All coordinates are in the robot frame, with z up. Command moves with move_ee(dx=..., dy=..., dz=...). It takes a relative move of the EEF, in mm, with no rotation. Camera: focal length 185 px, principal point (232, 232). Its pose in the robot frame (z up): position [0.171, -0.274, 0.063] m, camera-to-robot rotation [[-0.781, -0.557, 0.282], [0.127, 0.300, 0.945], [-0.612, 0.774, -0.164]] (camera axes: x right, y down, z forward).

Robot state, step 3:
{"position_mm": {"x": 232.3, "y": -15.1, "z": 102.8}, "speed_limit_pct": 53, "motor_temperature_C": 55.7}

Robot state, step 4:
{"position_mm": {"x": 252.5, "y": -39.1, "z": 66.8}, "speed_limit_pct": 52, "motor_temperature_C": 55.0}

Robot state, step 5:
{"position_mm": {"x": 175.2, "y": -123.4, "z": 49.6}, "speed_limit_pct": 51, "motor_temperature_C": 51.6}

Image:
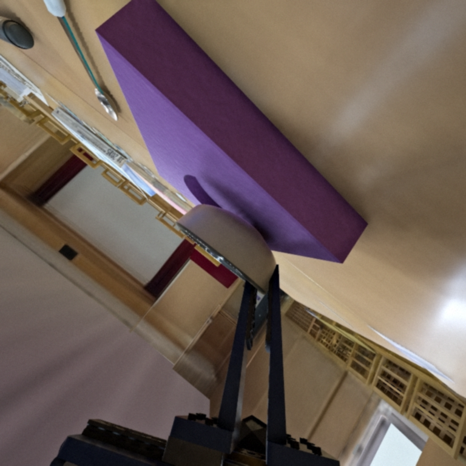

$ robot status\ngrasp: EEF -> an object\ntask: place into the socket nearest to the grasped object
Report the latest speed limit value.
51%
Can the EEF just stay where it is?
move_ee(dx=0.0, dy=0.0, dz=0.0)
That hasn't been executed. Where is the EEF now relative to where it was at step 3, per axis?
{"x": -57.1, "y": -108.3, "z": -53.2}
